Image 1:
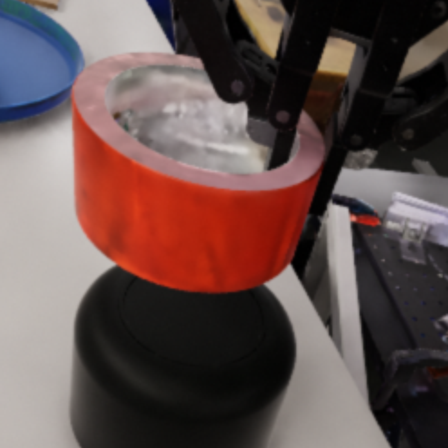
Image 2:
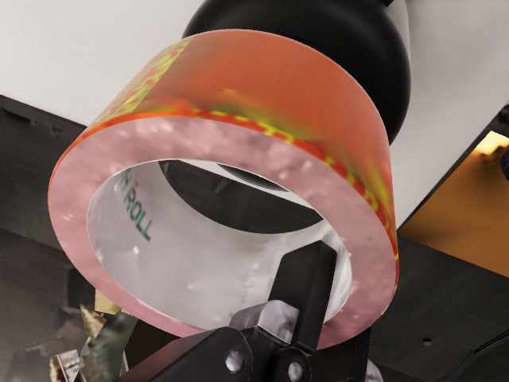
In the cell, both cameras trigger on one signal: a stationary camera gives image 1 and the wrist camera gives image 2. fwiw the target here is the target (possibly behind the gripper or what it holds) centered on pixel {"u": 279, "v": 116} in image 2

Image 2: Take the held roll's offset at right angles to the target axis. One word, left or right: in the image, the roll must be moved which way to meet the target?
right
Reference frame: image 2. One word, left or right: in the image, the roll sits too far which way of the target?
left
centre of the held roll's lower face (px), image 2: (250, 163)
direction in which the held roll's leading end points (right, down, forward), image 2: [0.20, -0.65, 0.73]
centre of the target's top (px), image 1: (194, 309)
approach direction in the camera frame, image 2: [0.20, -0.66, 0.73]
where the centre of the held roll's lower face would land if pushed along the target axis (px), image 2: (273, 97)
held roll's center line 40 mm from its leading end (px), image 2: (223, 243)
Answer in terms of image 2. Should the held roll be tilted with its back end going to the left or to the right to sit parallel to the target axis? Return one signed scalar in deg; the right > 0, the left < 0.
0
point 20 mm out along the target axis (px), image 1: (199, 280)
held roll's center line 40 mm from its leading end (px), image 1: (203, 136)
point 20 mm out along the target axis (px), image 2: (272, 140)
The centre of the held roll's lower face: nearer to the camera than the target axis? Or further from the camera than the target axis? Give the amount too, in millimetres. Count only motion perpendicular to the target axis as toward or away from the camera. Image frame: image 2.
nearer, 8.7 mm
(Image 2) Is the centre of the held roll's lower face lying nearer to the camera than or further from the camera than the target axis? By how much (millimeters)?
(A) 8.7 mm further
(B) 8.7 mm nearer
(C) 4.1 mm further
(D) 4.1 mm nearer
B
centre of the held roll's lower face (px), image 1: (190, 219)
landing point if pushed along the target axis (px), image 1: (178, 298)
